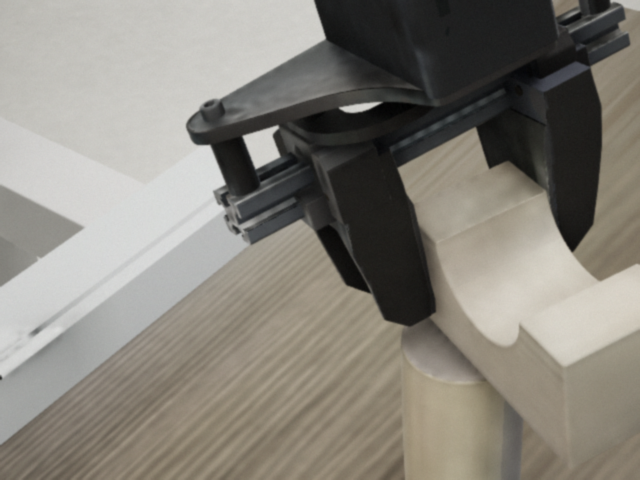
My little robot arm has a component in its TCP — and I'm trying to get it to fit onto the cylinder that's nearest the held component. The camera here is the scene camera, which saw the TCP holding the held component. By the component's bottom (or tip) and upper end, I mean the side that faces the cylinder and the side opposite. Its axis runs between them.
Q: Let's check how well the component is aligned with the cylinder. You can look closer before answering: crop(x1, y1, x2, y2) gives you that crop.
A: crop(300, 140, 640, 480)
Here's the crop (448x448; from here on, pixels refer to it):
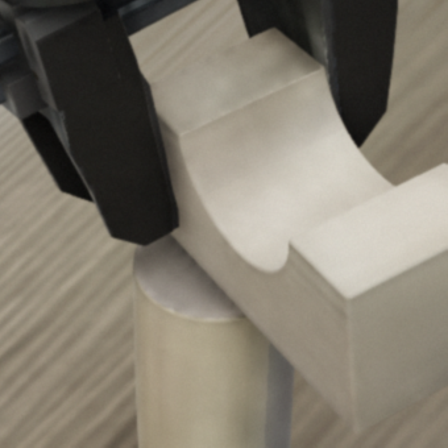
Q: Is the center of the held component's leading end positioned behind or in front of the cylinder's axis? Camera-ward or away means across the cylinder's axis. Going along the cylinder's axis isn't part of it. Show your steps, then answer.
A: Bottom at (318, 279), cylinder at (216, 256)
Gap along the axis ≈ 3.9 mm
Pushed straight on, it lands at (317, 295)
Its miss has a component of 35.9 px toward the viewer
Scale that way ≈ 4.03 px/mm
Offset = 35.9 / 4.03 = 8.9 mm
Final answer: In front
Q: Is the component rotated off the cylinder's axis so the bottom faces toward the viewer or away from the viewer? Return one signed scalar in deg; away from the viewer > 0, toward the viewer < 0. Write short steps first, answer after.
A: Bottom at (318, 279)
20 mm back along its center line: (310, 190)
If it were straight, that would be at (322, 189)
The difference has a component of 1.2 px toward the viewer
At about 4.08 px/mm, that's 1.2 / 4.08 = 0.3 mm
Its upper end leans asin(0.3 / 20) = 1° that way, so its bottom points away from the viewer
Final answer: 1
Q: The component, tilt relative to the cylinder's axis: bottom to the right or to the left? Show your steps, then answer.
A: Bottom at (318, 279)
20 mm back along its center line: (310, 190)
If it were straight, that would be at (322, 189)
The difference has a component of 12.1 px to the left
At about 6.35 px/mm, that's 12.1 / 6.35 = 1.9 mm
Its upper end leans asin(1.9 / 20) = 5° that way, so its bottom points to the right
Final answer: Right
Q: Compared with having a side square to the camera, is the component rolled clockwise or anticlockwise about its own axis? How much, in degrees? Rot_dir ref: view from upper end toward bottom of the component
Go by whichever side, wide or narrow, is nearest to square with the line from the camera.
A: Anticlockwise, 31°
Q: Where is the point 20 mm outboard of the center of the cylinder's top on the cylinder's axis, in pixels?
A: (215, 169)
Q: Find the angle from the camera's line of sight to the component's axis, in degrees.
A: 45°
